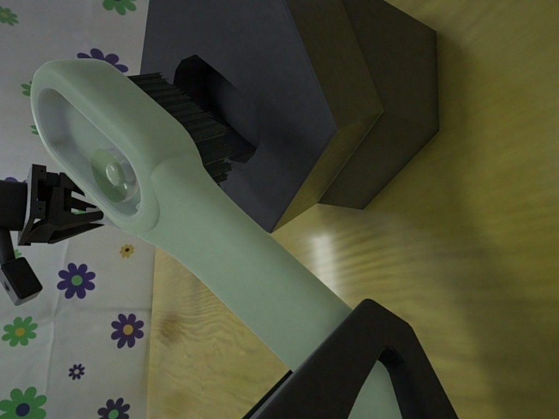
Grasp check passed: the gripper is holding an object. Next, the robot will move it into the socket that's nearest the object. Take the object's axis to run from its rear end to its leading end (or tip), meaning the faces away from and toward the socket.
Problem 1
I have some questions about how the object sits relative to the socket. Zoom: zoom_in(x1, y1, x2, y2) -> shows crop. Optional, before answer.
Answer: zoom_in(50, 0, 350, 300)
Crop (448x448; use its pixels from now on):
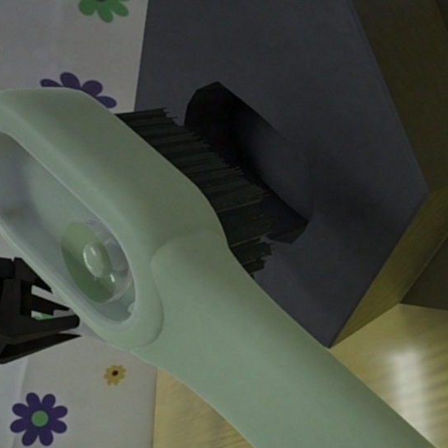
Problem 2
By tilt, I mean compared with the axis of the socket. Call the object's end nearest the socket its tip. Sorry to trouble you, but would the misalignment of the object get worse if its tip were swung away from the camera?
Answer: Yes
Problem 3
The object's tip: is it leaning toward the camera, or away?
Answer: away
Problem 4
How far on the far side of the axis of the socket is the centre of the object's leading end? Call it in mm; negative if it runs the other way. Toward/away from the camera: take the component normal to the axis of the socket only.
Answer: -6.3
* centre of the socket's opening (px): (244,163)
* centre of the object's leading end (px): (201,194)
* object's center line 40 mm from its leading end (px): (57,229)
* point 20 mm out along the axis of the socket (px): (190,174)
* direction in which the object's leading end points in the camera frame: [0.54, -0.36, 0.76]
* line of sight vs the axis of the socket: 49.1°
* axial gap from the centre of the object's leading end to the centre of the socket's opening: 23.0 mm
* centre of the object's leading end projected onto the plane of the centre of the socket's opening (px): (262,178)
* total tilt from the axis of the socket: 5.4°
